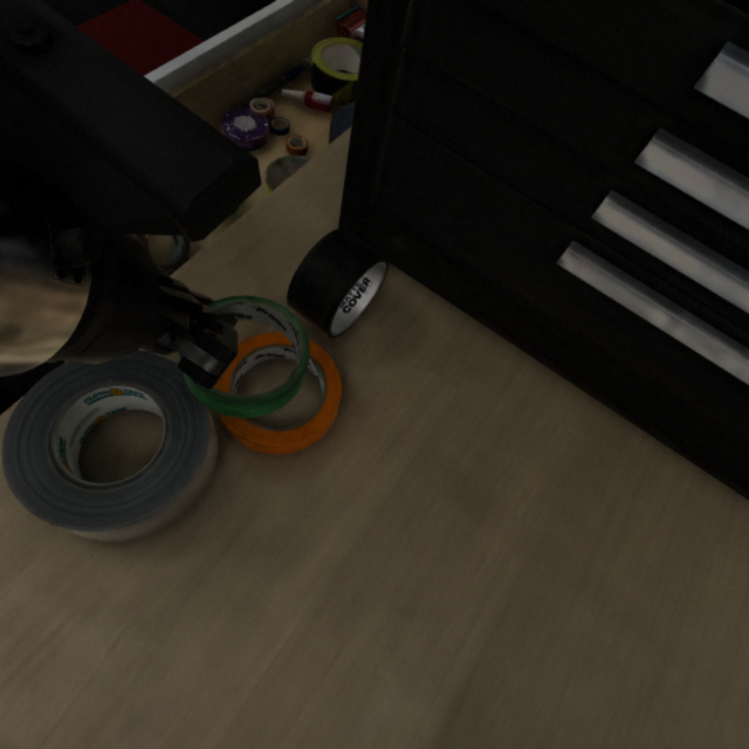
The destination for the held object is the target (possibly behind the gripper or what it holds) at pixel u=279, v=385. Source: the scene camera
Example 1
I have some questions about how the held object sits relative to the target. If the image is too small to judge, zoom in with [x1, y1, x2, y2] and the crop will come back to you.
[100, 230, 450, 580]
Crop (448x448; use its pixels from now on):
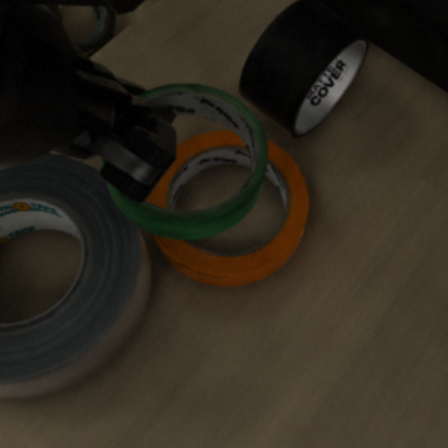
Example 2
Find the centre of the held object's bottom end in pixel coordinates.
(187,169)
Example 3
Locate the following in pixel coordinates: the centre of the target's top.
(229,198)
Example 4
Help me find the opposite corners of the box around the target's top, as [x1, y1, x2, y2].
[145, 129, 309, 276]
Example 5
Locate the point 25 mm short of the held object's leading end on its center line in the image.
(187,148)
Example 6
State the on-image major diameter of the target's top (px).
163 px
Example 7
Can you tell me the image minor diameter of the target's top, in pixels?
146 px
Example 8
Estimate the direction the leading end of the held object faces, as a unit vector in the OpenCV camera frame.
[-0.21, 0.45, 0.87]
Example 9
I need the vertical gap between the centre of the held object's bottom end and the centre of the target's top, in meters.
0.048 m
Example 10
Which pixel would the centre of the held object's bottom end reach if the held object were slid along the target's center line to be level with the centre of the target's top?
(192,202)
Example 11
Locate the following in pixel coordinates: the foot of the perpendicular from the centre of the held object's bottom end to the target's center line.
(228,166)
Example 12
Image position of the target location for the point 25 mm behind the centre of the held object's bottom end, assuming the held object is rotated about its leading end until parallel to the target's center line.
(184,149)
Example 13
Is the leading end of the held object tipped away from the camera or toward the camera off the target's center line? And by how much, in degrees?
toward, 1°
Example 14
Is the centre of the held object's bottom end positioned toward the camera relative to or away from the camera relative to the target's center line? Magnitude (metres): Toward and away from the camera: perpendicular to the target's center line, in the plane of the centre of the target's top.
0.000 m
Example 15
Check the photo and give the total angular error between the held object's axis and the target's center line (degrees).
3°
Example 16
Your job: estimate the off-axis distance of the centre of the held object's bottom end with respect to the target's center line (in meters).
0.024 m
